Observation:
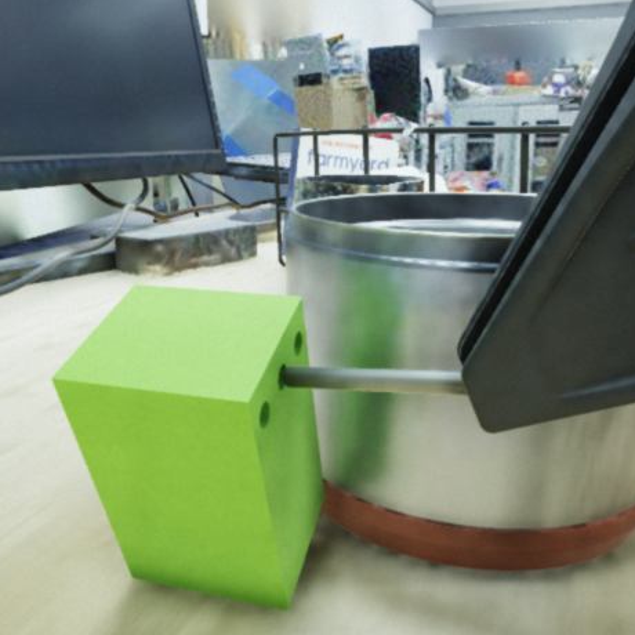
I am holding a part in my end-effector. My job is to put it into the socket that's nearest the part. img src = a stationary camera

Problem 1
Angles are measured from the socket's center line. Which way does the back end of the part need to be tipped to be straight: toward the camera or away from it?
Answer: The back end needs to be tipped away from the camera.
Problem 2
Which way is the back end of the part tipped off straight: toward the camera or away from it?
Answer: The back end is tipped toward the camera.
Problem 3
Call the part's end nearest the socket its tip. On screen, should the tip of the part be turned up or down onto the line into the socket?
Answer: up
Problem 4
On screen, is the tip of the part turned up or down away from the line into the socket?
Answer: down
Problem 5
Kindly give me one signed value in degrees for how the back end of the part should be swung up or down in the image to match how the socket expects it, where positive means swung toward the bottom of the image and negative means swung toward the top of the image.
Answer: +3.5°
